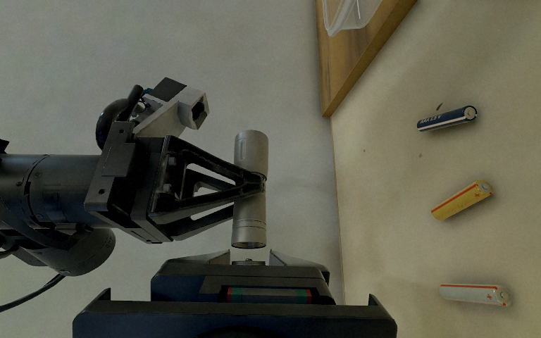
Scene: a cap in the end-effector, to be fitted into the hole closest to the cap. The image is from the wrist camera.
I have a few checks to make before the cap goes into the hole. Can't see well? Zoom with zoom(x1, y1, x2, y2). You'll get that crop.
zoom(210, 210, 310, 310)
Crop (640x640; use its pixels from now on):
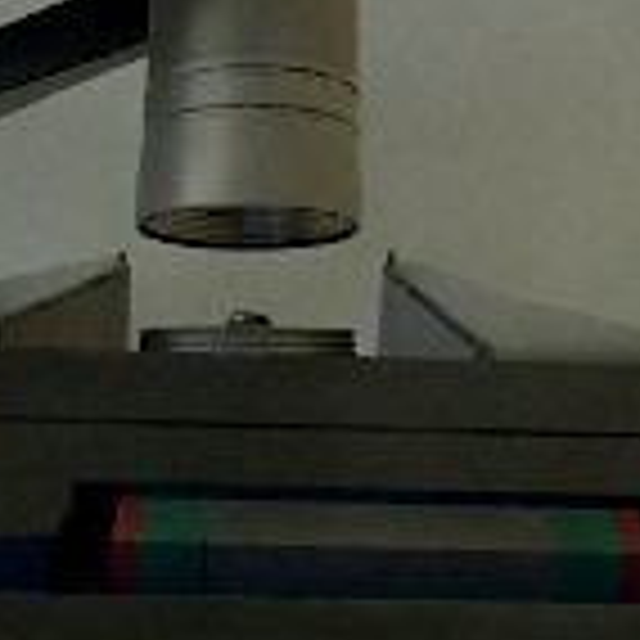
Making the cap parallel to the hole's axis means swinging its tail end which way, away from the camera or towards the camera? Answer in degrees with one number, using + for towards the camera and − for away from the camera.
7.1
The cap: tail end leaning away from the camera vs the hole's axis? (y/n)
Yes
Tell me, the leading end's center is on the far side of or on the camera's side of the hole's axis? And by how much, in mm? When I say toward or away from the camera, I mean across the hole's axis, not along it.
Hard to tell from this view: probably between 11 mm to the camera's side and 0 mm. A closer look or another angle would help.
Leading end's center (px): (249, 310)
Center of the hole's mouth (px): (249, 229)
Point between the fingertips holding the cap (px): (254, 315)
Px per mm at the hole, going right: 8.6
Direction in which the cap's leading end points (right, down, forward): [0.00, -0.93, 0.38]
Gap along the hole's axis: 10 mm
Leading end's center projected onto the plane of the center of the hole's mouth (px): (252, 216)
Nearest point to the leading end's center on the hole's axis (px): (246, 320)
